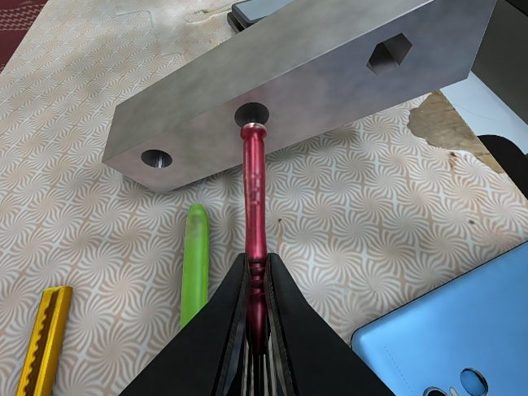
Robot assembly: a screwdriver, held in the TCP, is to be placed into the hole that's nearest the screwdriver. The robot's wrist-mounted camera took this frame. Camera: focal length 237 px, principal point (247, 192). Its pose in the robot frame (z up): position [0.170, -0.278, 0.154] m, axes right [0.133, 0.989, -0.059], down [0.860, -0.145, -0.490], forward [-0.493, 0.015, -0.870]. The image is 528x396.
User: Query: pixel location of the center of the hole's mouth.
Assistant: (251, 116)
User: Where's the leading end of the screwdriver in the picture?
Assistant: (253, 129)
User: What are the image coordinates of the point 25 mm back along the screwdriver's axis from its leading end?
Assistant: (254, 173)
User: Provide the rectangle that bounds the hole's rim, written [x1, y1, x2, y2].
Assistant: [234, 102, 269, 129]
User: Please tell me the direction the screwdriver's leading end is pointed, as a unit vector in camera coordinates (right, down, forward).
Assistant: [-0.01, -0.92, 0.40]
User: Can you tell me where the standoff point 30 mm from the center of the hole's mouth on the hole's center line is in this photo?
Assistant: (258, 163)
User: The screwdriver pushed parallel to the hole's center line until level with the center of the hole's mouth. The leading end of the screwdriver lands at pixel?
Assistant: (252, 119)
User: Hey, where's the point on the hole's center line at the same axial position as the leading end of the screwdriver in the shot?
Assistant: (253, 127)
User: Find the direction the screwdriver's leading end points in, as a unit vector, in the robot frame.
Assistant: [-0.99, 0.13, 0.11]
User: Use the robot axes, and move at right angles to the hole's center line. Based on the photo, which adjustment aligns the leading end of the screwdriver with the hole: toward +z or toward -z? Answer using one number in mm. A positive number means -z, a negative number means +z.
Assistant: -2.0
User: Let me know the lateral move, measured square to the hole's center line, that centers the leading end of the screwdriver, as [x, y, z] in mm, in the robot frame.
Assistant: [0.0, 0.0, 2.0]
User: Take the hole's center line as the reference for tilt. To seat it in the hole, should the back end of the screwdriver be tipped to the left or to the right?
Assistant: right
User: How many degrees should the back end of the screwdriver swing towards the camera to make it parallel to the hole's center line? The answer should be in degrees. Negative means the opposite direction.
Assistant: 6
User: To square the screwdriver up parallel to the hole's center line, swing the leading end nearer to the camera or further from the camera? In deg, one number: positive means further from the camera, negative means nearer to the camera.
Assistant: 6
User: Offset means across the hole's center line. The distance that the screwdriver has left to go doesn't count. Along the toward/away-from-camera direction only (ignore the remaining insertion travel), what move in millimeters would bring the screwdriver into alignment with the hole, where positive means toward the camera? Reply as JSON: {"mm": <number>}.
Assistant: {"mm": 2.0}
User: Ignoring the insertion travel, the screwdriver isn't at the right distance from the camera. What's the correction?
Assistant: Bring it closer to the camera.
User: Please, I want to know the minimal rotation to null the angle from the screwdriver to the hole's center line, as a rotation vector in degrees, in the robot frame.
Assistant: [0, -6, 5]
